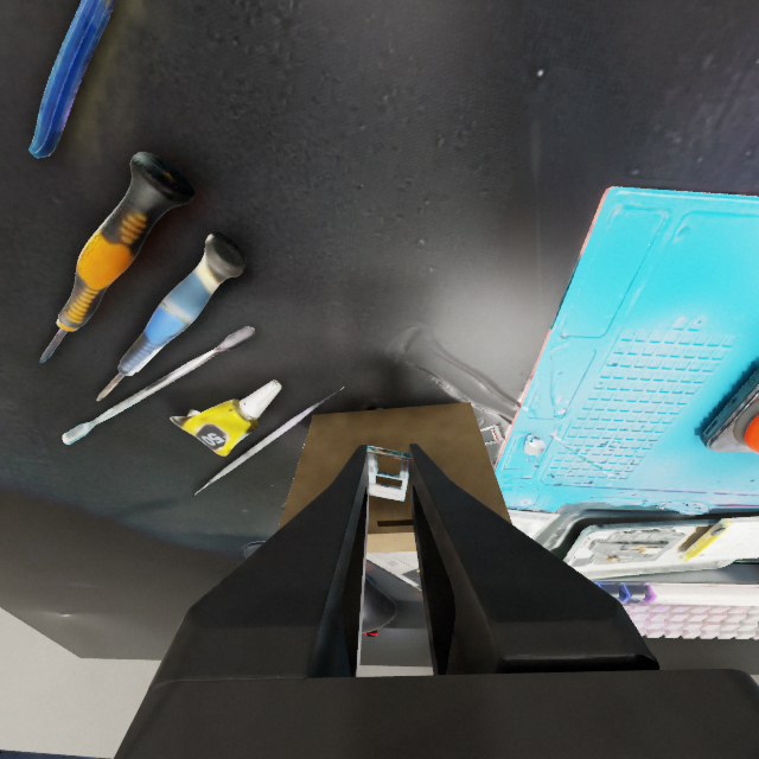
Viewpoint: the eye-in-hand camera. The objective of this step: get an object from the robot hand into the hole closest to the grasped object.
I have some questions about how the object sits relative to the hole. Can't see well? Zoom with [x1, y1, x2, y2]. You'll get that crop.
[320, 400, 470, 550]
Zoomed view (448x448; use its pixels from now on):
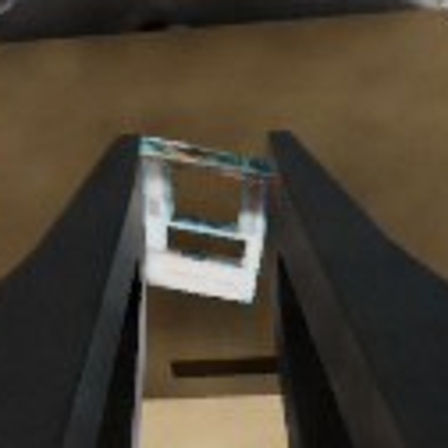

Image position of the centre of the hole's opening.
(229, 367)

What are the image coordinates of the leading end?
(198, 289)

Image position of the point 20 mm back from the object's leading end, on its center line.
(204, 224)

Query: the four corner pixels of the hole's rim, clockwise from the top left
(169, 361), (289, 355), (290, 373), (168, 378)

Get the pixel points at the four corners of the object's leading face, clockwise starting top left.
(147, 275), (252, 295), (250, 304), (146, 283)

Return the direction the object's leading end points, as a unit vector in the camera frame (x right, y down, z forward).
[-0.02, 0.70, 0.71]

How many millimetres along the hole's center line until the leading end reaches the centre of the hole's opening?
6.9 mm

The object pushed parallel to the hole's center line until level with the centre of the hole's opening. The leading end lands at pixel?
(204, 316)

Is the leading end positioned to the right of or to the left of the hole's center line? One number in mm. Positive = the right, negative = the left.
-2.3

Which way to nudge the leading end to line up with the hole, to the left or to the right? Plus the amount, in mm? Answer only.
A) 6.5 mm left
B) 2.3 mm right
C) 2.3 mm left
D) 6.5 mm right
B

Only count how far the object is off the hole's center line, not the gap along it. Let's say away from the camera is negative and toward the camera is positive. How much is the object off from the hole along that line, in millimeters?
-8.8 mm

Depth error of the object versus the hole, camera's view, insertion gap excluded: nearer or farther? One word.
farther

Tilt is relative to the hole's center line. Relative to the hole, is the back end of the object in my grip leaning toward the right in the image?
Yes

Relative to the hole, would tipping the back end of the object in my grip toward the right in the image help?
No

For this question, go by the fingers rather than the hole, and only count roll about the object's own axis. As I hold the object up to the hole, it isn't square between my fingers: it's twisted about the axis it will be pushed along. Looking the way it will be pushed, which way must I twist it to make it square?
Counterclockwise

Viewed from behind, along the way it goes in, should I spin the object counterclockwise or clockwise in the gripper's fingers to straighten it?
counterclockwise

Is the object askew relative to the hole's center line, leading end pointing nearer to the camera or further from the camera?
further

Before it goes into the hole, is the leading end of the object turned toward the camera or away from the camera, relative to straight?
away

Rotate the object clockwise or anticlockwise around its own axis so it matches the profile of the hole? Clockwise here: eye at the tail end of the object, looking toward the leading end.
anticlockwise
